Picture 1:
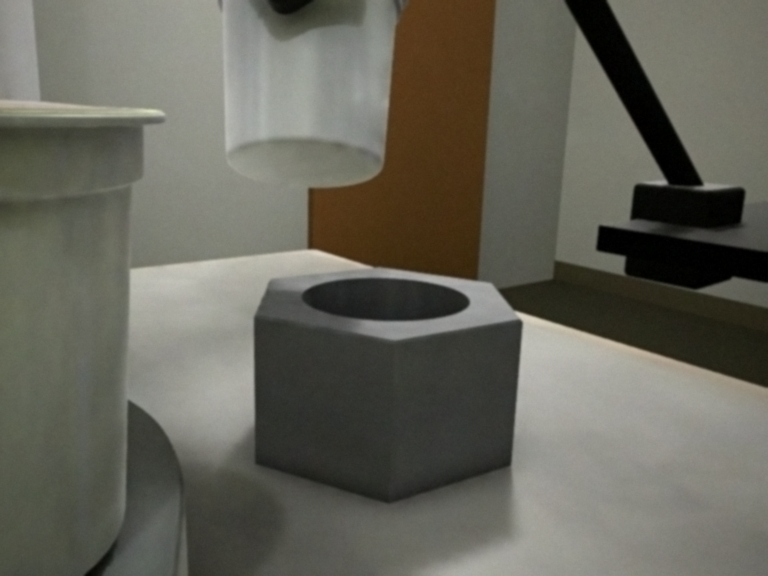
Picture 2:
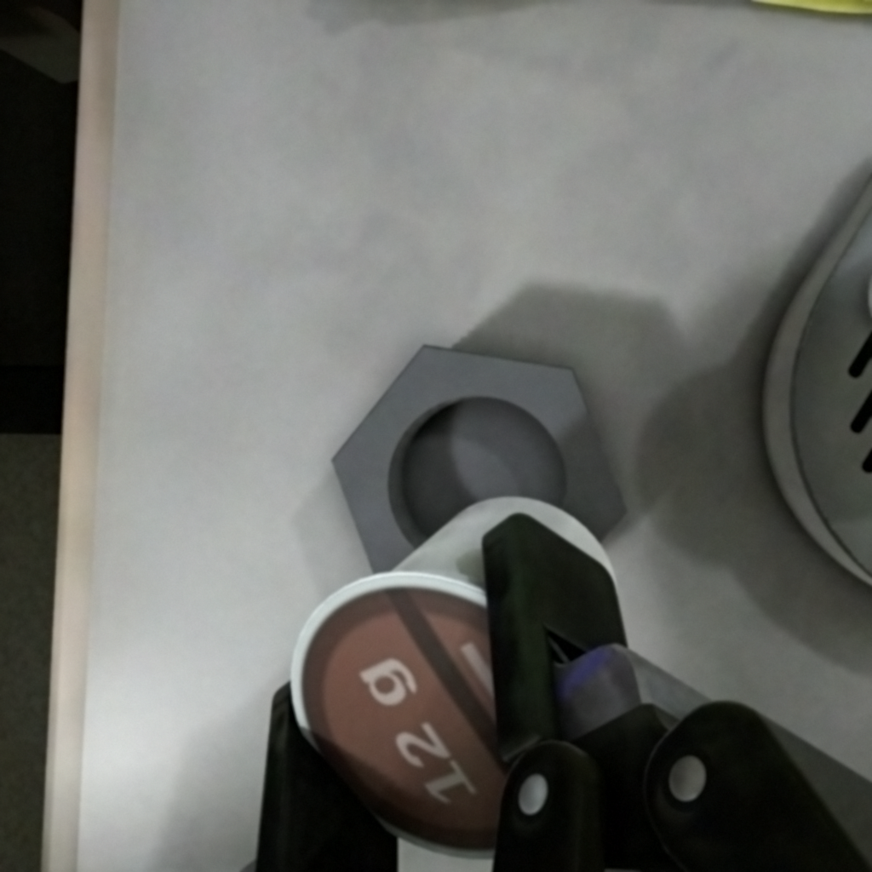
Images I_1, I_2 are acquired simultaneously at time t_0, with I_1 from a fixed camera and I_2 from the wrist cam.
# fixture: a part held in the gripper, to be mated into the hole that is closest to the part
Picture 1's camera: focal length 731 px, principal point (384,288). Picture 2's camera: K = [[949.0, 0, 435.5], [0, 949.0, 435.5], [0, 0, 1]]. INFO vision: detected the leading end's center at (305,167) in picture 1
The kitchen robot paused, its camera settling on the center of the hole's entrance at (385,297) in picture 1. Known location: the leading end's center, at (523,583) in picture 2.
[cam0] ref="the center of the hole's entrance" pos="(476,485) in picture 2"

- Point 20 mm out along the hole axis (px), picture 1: (388,212)
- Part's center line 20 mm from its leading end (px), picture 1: (308,85)
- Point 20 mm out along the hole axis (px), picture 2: (466,492)
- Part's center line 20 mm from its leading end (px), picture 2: (490,636)
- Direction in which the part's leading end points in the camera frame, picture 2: [0.37, -0.31, 0.88]
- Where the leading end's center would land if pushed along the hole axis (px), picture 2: (529,560)
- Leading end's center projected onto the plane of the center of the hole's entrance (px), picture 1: (304,290)
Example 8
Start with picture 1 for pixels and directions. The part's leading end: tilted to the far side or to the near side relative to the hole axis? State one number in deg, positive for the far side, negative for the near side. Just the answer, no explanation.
-22
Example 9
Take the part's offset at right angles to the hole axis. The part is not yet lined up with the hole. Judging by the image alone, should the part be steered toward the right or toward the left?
Toward the right
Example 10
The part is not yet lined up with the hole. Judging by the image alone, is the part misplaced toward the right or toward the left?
Toward the left
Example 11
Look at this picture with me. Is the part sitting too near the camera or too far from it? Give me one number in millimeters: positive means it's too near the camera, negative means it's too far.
-5 mm
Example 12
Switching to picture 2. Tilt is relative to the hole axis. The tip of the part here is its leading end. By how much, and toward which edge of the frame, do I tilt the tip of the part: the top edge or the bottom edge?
17° toward the bottom edge
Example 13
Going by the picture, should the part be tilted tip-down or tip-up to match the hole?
tip-down
